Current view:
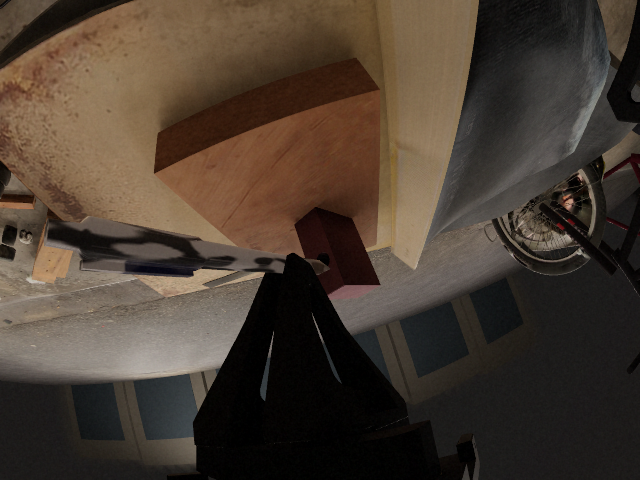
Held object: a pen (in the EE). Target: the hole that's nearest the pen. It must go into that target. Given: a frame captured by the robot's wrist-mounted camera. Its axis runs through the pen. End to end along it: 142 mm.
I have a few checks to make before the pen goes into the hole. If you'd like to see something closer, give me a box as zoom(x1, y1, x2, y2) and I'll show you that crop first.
zoom(290, 230, 390, 330)
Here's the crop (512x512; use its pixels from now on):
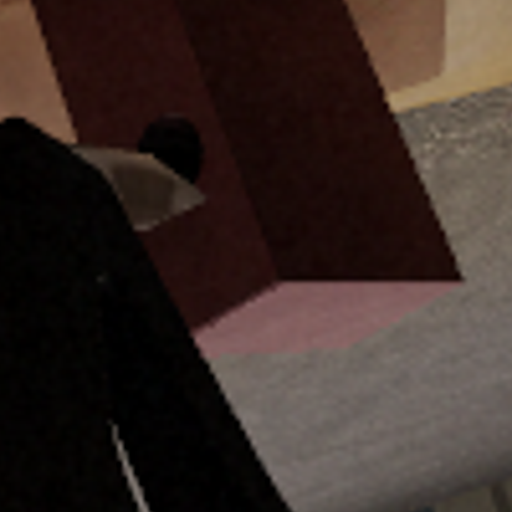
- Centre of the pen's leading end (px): (201, 197)
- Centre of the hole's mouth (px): (168, 158)
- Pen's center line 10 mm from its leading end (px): (164, 194)
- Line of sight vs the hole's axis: 40.8 degrees
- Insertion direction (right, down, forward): [0.66, 0.13, 0.74]
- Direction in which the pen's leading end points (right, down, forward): [0.43, 0.13, 0.89]
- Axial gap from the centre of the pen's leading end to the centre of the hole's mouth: 2.6 mm
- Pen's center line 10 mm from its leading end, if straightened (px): (143, 193)
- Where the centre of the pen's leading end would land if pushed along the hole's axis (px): (216, 198)

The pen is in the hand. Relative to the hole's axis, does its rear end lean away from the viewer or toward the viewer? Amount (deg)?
Toward, 15.3 degrees

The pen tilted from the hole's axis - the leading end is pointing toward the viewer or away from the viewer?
Away

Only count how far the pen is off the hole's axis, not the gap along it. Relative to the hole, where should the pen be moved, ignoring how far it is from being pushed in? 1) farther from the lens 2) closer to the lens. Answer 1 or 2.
1

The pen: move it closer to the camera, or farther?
Farther
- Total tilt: 15.4 degrees
